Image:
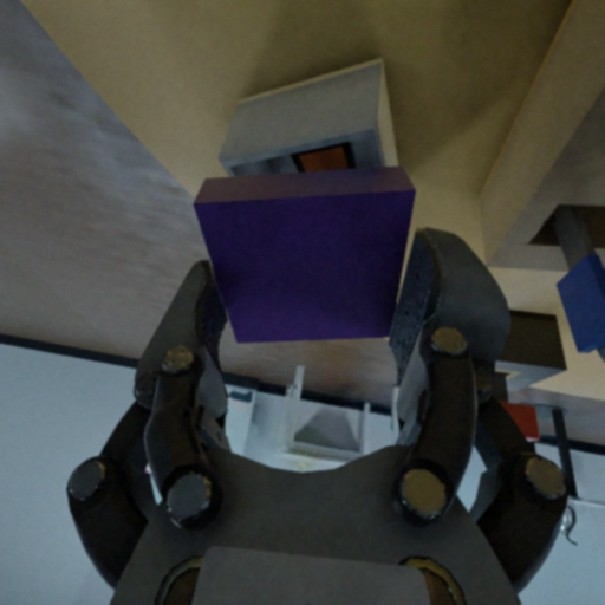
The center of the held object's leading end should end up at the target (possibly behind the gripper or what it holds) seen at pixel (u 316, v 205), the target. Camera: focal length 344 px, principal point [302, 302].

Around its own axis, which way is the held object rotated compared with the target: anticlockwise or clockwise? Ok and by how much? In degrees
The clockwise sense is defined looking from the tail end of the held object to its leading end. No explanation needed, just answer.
15 deg clockwise
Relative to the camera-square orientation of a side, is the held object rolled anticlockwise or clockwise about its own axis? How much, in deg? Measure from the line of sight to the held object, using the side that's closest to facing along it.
3 deg anticlockwise
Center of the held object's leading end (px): [308, 253]
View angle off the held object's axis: 36 deg
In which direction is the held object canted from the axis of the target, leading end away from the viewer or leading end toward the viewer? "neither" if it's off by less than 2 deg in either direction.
Away
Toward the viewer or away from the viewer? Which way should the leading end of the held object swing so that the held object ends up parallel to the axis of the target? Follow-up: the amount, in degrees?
20 deg toward
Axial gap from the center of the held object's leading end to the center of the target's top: 18 mm
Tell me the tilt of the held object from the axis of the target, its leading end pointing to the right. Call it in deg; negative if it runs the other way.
-6
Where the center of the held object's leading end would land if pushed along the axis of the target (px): [314, 218]
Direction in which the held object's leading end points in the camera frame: [0.01, -0.69, 0.72]
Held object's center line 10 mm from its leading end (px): [308, 269]
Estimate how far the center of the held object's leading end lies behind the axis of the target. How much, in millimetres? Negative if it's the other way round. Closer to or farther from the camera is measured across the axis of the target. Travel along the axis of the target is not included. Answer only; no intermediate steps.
8
